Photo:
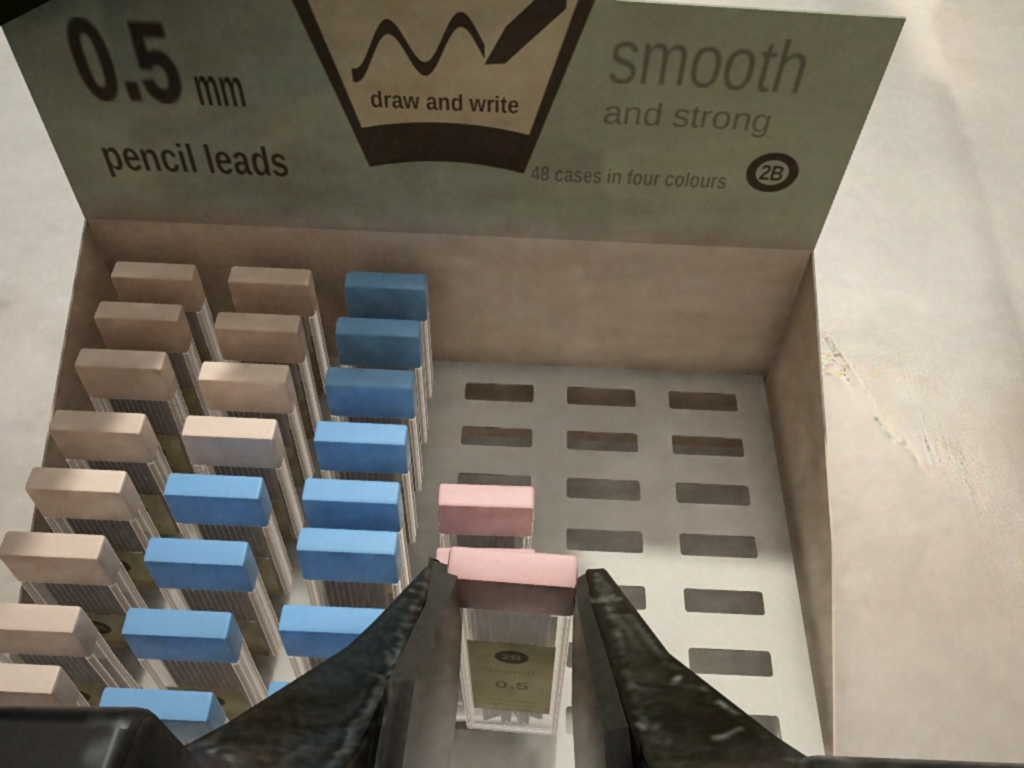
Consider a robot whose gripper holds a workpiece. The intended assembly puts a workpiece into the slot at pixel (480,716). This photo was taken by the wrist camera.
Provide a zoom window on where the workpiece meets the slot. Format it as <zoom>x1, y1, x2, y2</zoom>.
<zoom>370, 458, 680, 768</zoom>
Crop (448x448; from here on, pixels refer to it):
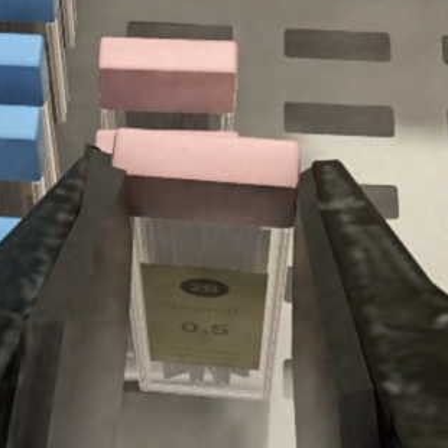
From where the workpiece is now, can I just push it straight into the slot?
No. Tilt the workpiece's upper end 4 deg farther from the camera, pivoting on its bottom. Roll it 3 deg counterclockwise, as seen from its upper end. Move the workpiece 0.0065 m left and 0.0016 m farther from the camera. Then guide it straight in.
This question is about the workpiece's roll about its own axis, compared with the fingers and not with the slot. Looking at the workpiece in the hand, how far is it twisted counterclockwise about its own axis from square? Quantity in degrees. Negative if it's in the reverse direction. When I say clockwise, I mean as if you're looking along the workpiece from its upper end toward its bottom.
-3
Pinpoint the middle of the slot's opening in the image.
[160, 373]
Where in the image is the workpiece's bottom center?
[206, 377]
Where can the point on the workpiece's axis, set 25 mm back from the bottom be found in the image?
[206, 319]
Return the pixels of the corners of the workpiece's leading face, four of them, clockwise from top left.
[143, 352], [272, 363], [270, 404], [139, 392]
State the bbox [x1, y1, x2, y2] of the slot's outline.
[96, 350, 222, 396]
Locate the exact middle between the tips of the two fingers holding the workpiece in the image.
[207, 147]
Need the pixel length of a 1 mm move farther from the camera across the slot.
7.0
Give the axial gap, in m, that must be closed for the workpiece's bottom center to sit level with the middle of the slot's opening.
0.0030 m
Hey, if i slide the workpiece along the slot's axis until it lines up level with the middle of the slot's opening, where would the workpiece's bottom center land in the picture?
[205, 385]
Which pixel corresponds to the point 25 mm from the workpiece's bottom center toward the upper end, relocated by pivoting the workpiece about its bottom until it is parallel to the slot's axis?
[211, 304]
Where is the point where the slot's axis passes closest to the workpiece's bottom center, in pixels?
[160, 365]
